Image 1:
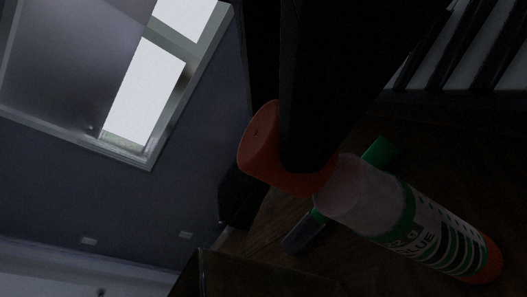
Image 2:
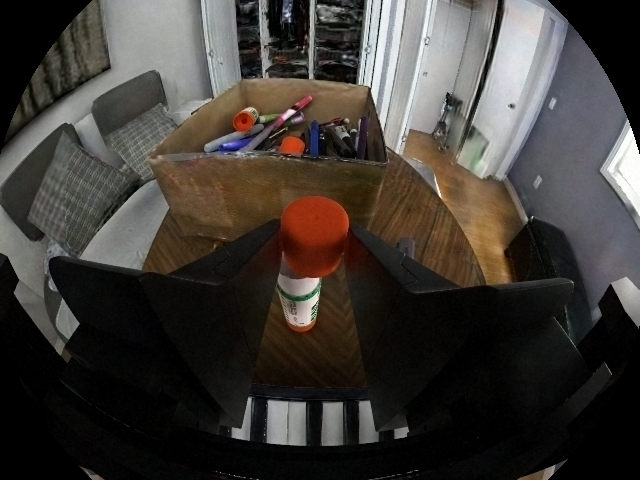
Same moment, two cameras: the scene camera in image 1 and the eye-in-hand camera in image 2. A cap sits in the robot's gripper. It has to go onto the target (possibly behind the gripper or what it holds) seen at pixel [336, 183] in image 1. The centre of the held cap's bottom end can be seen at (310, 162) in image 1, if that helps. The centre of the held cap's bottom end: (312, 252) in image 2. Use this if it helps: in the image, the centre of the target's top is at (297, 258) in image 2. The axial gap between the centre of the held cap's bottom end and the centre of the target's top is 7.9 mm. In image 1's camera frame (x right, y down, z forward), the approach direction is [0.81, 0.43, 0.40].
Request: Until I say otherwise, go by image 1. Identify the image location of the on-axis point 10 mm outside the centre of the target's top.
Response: (314, 171)

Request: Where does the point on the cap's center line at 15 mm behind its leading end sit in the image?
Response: (276, 144)

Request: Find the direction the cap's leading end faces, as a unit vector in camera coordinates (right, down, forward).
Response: [0.82, 0.43, 0.39]

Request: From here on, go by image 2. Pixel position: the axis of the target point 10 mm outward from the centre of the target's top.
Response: (296, 246)

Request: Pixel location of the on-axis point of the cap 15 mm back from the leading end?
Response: (314, 231)

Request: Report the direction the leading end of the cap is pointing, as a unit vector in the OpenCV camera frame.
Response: [-0.06, 0.60, 0.80]

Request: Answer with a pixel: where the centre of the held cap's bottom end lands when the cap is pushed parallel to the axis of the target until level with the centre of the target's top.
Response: (312, 261)

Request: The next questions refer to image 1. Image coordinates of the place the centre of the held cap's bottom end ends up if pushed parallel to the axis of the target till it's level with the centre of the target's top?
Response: (326, 171)

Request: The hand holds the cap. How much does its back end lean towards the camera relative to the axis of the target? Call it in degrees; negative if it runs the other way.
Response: -0.5

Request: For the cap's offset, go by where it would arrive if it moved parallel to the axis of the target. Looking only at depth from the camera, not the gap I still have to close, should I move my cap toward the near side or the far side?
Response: Toward the near side.

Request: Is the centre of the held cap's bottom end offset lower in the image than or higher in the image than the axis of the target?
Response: Higher

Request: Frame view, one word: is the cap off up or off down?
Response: up

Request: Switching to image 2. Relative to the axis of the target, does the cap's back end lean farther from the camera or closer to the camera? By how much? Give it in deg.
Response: 0.4° farther
